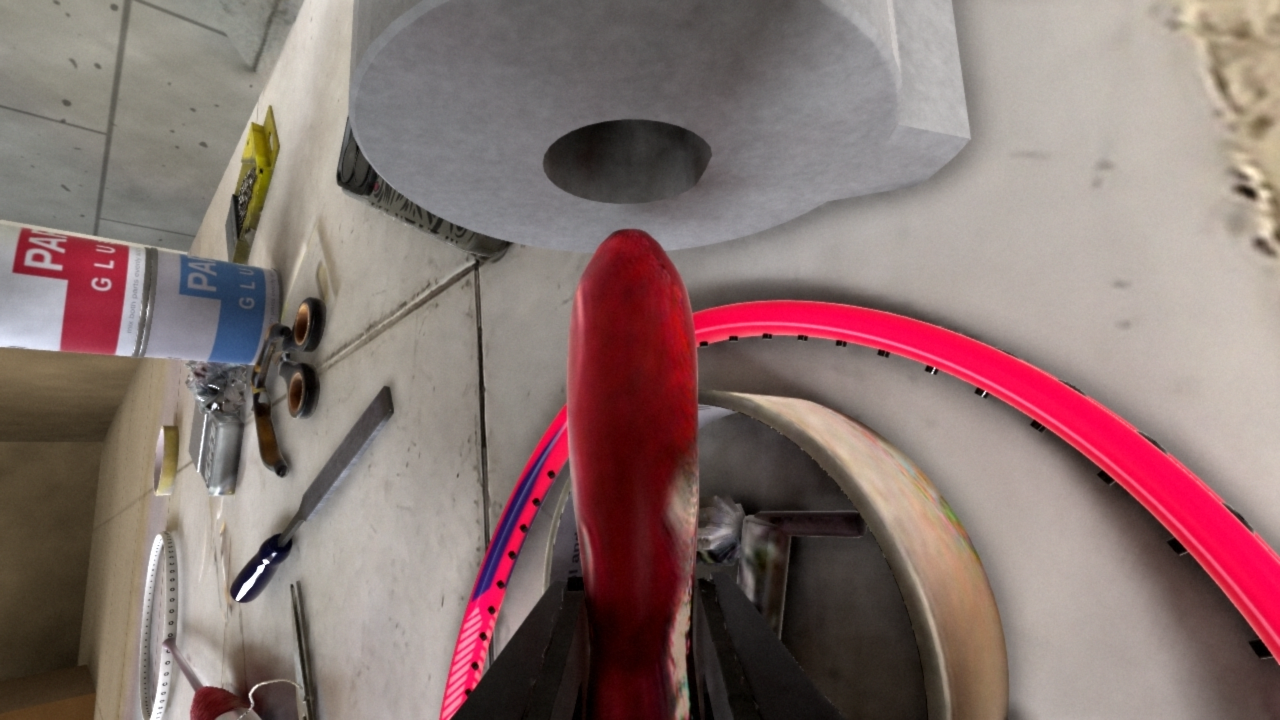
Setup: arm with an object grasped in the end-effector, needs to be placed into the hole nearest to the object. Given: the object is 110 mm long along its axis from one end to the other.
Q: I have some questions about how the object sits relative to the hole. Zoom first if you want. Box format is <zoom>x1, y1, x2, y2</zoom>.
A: <zoom>210, 0, 930, 720</zoom>
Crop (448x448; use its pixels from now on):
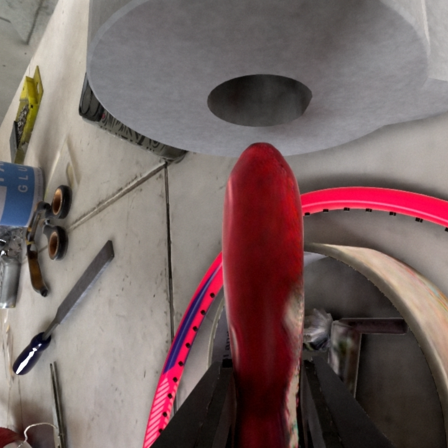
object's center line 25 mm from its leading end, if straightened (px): x=264, y=241
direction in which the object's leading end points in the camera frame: [-0.03, -0.99, 0.12]
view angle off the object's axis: 71°
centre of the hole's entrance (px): x=260, y=104
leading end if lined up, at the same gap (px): x=261, y=135
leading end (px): x=260, y=145
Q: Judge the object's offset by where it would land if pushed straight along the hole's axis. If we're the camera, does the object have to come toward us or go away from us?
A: toward us
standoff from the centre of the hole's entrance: 8 mm
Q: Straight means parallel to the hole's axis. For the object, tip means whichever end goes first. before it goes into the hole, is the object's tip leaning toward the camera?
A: yes
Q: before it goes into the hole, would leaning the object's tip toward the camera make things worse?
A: yes
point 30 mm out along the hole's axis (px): x=264, y=224
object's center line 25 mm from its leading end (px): x=263, y=241
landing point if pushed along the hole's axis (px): x=259, y=115
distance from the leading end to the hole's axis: 6 mm
